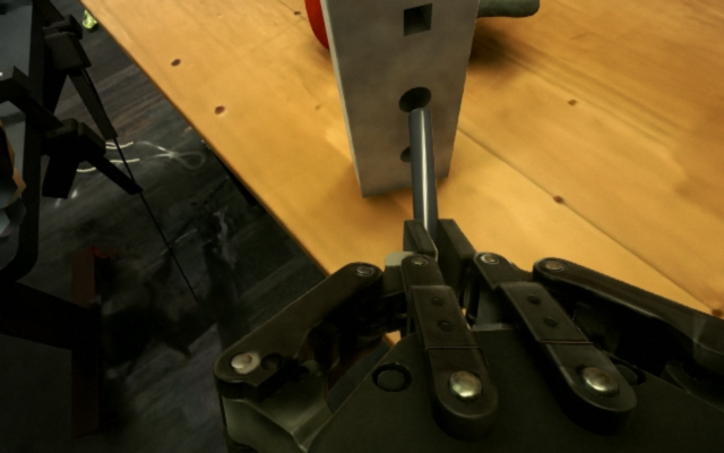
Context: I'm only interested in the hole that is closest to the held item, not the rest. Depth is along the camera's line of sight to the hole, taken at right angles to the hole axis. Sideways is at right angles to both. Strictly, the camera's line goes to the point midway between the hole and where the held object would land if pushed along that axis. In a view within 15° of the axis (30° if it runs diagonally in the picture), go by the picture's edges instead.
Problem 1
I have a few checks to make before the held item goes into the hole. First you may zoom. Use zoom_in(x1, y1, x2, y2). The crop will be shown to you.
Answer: zoom_in(340, 60, 510, 230)
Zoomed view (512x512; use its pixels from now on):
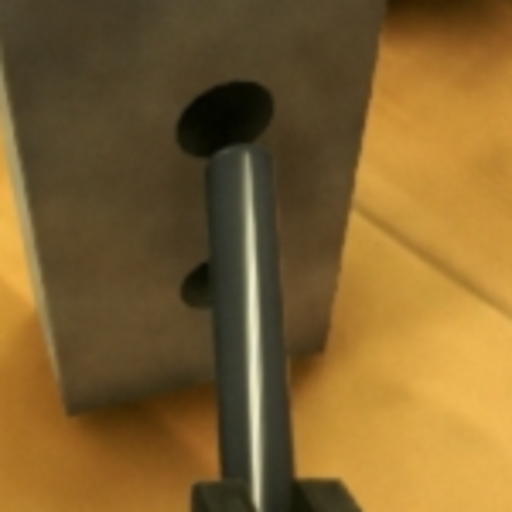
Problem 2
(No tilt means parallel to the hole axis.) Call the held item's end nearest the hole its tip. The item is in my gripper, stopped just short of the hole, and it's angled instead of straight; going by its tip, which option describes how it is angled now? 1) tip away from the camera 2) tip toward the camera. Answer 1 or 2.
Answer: 2
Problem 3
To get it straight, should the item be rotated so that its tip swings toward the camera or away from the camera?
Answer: Away from the camera
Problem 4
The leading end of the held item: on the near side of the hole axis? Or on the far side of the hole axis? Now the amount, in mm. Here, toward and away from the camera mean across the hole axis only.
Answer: Near side, 4 mm
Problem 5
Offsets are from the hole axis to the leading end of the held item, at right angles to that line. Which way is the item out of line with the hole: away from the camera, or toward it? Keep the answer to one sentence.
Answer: It is out of line toward the camera.
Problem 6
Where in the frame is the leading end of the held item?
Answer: (239, 156)
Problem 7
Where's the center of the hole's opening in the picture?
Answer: (224, 121)
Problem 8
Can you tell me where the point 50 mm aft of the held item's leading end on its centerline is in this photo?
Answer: (258, 452)
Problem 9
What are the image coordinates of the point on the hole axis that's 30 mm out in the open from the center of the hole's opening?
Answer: (280, 256)
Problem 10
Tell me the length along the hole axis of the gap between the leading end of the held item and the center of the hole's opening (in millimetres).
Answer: 11 mm
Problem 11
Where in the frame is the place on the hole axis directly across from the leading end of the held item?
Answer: (244, 169)
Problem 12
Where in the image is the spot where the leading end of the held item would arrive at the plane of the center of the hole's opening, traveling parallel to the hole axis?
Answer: (219, 107)
